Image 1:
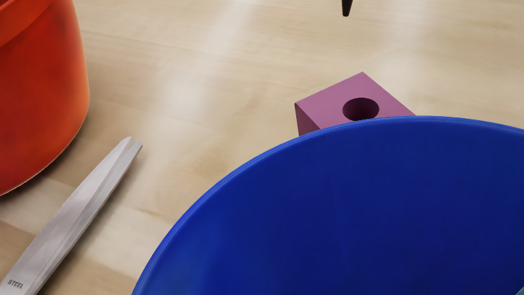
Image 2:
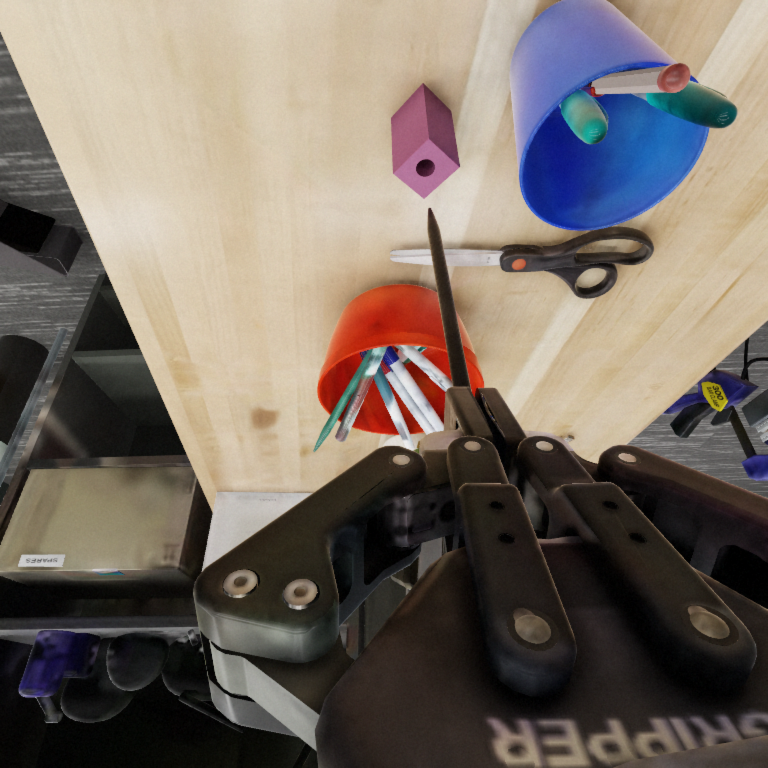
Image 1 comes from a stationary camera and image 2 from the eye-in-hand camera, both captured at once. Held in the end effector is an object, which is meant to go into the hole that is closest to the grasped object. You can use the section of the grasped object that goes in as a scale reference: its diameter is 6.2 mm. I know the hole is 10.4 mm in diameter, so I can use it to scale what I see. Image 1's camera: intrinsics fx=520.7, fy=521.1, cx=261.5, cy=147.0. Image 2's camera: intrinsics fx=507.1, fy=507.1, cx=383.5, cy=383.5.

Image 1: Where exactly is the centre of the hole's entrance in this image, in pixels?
x=360, y=109
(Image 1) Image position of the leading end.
x=345, y=14
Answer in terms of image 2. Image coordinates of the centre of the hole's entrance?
x=425, y=168
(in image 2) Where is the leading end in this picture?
x=429, y=208
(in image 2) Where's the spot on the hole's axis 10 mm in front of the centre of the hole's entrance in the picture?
x=426, y=179
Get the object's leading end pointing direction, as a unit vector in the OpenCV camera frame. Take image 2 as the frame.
[-0.03, -0.75, 0.66]
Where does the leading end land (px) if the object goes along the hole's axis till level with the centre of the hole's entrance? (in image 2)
x=426, y=172
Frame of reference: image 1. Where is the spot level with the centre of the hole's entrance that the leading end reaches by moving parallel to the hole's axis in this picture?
x=350, y=109
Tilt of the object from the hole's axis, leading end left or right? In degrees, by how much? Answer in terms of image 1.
7° left
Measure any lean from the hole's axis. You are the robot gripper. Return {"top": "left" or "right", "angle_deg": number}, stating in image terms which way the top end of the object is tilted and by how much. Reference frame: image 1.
{"top": "right", "angle_deg": 7}
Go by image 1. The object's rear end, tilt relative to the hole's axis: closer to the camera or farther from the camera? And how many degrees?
3° closer
